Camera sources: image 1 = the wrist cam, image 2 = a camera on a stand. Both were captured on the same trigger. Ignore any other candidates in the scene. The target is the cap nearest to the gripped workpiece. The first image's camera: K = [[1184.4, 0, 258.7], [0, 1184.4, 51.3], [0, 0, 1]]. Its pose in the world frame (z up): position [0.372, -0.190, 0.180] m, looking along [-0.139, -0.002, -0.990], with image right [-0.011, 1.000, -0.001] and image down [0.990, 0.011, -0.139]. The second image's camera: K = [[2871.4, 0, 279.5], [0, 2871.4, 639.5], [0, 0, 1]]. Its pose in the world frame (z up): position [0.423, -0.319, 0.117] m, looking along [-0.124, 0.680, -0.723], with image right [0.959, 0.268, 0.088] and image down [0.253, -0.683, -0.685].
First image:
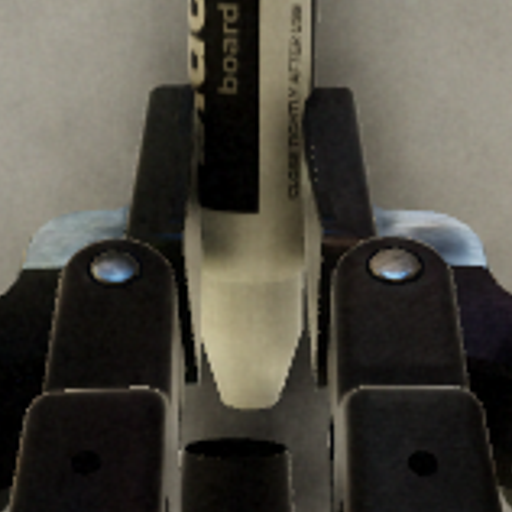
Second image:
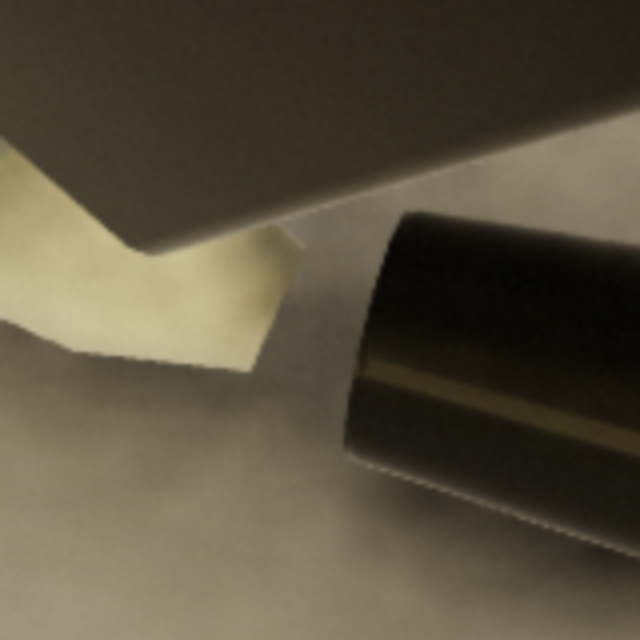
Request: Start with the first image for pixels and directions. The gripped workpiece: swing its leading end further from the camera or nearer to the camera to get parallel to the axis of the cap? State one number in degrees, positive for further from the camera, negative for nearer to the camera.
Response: -14
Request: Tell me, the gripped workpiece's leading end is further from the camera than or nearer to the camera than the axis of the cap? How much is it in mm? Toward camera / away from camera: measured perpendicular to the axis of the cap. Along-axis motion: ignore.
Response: Further, 1.6 mm
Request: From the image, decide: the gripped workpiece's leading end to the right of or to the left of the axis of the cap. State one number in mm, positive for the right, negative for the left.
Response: 1.9
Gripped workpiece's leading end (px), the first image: (249, 397)
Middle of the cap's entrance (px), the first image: (235, 450)
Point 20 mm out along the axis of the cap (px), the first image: (237, 303)
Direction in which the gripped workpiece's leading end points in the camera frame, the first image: [-0.01, 0.99, 0.10]
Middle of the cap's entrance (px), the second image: (384, 335)
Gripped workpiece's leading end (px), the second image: (277, 309)
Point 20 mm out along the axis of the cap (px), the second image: (56, 254)
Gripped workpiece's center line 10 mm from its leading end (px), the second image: (123, 238)
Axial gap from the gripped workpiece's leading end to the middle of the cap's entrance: 6.8 mm
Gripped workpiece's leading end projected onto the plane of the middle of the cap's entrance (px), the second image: (388, 336)
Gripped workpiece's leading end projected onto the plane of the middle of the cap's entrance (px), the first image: (249, 448)
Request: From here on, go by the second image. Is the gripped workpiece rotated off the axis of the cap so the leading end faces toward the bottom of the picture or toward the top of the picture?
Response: Down
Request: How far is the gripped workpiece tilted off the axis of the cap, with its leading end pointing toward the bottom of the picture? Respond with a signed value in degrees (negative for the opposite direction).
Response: 11
